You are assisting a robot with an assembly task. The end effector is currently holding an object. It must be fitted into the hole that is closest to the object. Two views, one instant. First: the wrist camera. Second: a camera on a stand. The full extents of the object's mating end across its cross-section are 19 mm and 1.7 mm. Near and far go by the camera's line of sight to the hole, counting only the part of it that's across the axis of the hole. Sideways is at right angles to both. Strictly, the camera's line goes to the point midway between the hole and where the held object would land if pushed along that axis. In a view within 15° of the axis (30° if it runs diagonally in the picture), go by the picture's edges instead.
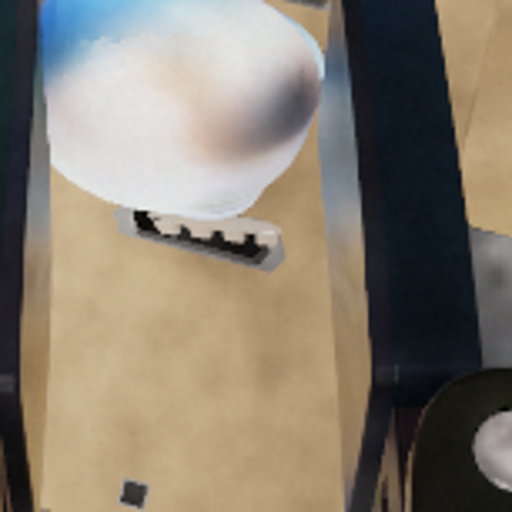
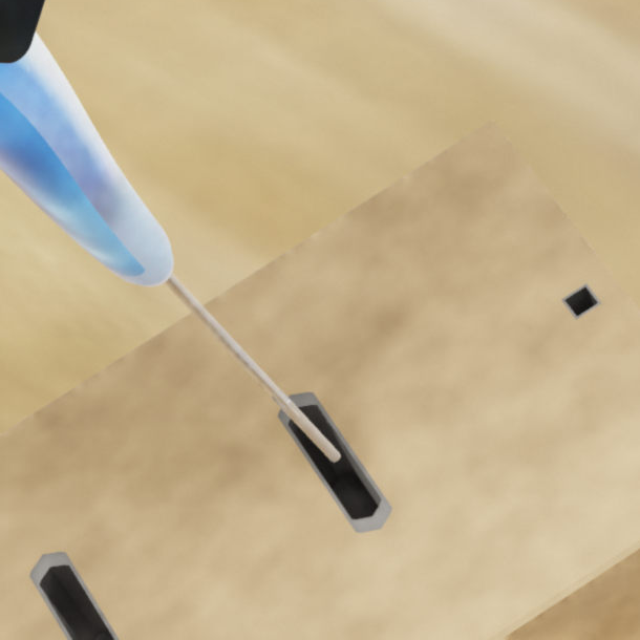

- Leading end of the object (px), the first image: [218, 234]
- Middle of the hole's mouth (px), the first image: [199, 234]
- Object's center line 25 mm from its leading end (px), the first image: [212, 217]
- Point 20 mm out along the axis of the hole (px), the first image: [201, 240]
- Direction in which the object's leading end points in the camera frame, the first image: [0.12, 0.18, 0.98]
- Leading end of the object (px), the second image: [301, 421]
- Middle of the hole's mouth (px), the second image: [334, 461]
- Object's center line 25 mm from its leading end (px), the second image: [234, 350]
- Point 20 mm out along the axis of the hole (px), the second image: [291, 387]
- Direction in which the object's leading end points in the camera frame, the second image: [0.30, 0.40, 0.87]
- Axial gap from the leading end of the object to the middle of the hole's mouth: 8.7 mm
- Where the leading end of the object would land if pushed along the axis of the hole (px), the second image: [320, 452]
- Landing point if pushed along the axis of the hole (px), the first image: [216, 232]

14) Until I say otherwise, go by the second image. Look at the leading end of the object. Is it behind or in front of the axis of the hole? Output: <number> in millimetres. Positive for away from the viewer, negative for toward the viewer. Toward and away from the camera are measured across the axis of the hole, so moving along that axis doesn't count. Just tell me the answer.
2.4

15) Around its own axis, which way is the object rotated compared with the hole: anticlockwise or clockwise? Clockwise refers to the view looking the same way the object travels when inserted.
Anticlockwise

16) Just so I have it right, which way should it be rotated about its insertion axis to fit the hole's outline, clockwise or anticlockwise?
Clockwise

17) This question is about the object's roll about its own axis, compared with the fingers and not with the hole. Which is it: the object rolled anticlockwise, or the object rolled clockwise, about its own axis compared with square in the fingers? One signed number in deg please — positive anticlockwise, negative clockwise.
-7.5

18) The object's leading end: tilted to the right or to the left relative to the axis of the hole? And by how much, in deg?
6.7° right

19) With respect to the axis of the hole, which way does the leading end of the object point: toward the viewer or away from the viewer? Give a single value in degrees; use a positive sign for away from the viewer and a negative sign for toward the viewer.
5.3

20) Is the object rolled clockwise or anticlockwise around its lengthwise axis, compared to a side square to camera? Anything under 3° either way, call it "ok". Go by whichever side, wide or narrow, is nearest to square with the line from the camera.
ok
